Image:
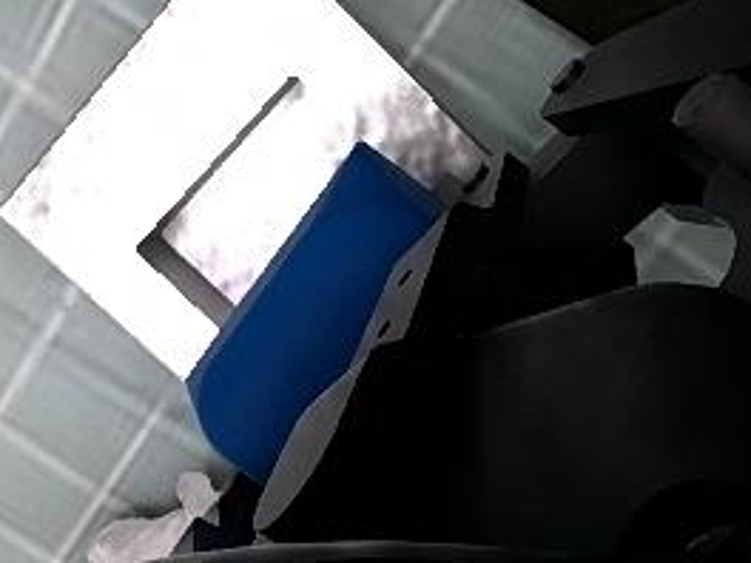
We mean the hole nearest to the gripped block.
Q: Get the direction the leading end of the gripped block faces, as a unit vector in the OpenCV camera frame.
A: [0.09, -0.21, 0.97]
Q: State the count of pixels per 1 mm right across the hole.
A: 3.7
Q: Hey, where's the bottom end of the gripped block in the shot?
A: [383, 307]
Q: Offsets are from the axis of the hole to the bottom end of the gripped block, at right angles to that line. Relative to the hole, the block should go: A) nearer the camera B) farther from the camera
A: A
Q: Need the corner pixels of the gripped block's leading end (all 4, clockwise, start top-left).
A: [359, 137], [558, 285], [405, 459], [220, 327]
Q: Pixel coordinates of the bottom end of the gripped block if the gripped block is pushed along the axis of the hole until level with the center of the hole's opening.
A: [383, 301]
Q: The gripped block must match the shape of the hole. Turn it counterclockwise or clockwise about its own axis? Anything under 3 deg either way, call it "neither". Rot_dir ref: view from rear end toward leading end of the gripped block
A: Clockwise
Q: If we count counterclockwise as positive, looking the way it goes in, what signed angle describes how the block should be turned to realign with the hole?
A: -8°
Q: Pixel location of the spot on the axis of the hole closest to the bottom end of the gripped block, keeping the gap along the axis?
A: [296, 253]
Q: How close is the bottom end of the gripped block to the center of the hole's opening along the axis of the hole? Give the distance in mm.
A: Can't tell exactly when looking along the axis: about 0 to 17 mm. A look from the side would settle it.
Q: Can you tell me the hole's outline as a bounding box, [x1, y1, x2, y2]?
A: [132, 71, 472, 406]
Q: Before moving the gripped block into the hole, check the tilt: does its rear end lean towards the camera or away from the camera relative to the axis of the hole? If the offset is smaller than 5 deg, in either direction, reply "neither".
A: neither
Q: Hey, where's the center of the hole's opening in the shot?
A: [298, 249]
